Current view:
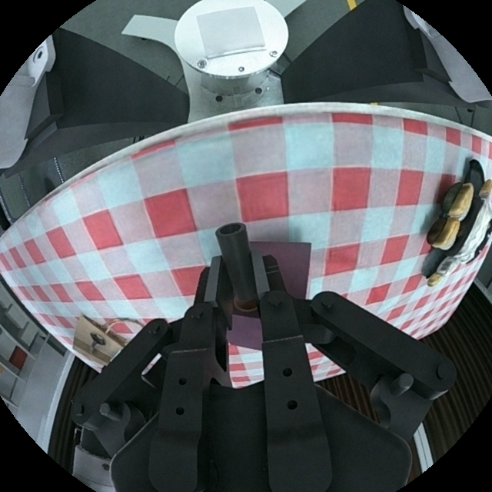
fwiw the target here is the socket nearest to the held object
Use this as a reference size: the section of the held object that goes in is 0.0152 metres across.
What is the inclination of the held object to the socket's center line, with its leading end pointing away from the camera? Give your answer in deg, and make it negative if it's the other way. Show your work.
If it were straight, the held object would be seen about 43° from end-on
It's seen about 48° from end-on
Its rear end leans 48 - 43 = 5° away from the camera, so its leading end points towards the camera
Answer: -5
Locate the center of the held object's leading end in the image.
(247, 293)
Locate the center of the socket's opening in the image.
(249, 298)
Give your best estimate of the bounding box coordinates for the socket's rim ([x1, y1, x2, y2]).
[235, 288, 262, 309]
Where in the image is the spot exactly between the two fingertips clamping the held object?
(240, 272)
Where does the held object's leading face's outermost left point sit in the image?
(236, 296)
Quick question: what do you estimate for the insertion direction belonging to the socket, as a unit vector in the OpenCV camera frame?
[0.19, 0.81, 0.55]
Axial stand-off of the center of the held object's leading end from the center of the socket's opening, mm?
5.4 mm
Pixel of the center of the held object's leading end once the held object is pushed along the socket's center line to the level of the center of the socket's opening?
(248, 299)
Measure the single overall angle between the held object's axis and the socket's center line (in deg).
5
